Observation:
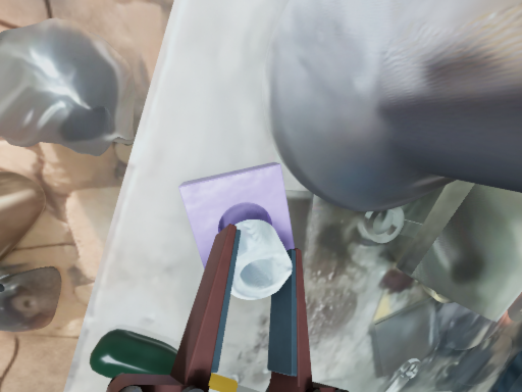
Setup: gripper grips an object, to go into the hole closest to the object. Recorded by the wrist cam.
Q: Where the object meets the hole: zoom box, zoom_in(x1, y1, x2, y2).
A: zoom_in(210, 180, 320, 290)
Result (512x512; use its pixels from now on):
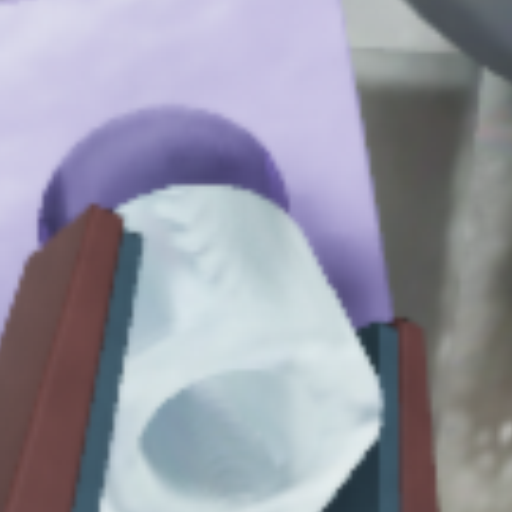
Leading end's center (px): [187, 298]
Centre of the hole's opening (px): [167, 227]
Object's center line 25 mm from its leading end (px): [225, 428]
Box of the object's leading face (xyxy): [53, 184, 313, 400]
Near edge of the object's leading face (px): [157, 190]
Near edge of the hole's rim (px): [134, 110]
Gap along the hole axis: 18 mm
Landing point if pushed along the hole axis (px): [173, 247]
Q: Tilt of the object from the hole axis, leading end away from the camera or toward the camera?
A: Toward
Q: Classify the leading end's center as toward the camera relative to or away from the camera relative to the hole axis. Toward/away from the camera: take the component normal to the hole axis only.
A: Away
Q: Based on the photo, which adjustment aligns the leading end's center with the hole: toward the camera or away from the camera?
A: Toward
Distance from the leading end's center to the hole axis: 4 mm
